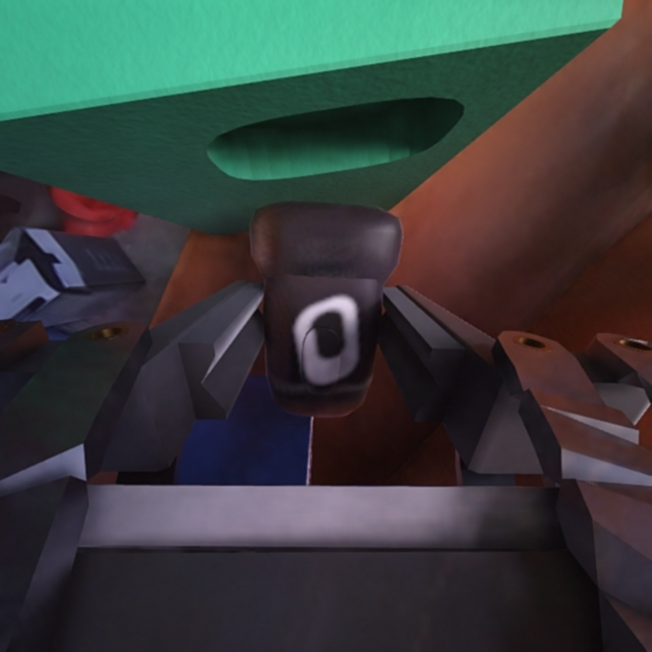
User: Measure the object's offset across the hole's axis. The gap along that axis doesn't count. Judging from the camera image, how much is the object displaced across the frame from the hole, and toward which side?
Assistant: 3.2 mm toward the left

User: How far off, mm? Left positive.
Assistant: 3.2 mm

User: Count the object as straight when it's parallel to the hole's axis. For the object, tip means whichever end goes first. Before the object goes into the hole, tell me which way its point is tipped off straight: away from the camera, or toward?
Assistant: Toward

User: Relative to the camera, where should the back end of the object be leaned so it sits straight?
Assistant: Toward the camera

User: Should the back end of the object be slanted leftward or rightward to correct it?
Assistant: It should be slanted rightward.

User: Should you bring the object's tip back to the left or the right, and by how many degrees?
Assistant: The left, 11°

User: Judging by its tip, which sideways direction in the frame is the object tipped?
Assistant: Right

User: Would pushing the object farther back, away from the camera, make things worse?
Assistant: Yes

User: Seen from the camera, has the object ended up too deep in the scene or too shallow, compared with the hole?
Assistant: Too deep

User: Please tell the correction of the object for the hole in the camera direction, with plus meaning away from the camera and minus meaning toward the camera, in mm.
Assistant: -25.2 mm
